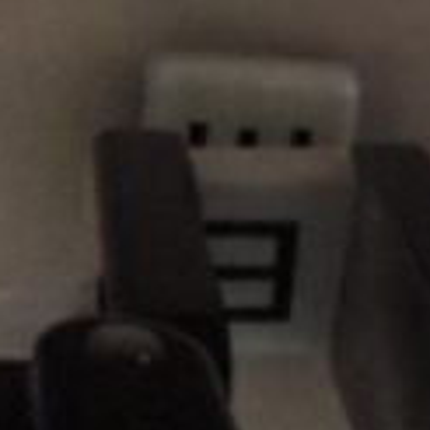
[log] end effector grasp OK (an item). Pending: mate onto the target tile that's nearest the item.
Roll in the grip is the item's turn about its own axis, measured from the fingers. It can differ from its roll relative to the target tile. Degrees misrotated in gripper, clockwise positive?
-3°
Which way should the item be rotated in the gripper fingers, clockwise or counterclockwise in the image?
Clockwise
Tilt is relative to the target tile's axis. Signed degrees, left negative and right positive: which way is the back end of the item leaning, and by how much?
+8°
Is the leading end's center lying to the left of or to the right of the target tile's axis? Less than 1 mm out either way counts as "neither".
neither
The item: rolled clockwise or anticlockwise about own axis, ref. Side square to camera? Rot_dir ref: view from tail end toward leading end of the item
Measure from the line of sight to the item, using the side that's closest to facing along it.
clockwise
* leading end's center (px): (241, 234)
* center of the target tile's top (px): (245, 164)
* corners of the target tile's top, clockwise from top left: (145, 69), (361, 84), (342, 255), (138, 238)
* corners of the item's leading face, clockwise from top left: (137, 145), (361, 146), (340, 319), (128, 317)
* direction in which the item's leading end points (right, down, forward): [0.02, -0.52, 0.86]
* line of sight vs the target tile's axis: 35°
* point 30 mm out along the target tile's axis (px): (235, 378)
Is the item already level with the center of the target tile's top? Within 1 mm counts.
no
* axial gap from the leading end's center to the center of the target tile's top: 11 mm
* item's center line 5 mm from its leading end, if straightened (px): (239, 269)
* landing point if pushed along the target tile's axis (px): (245, 160)
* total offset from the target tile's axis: 0 mm
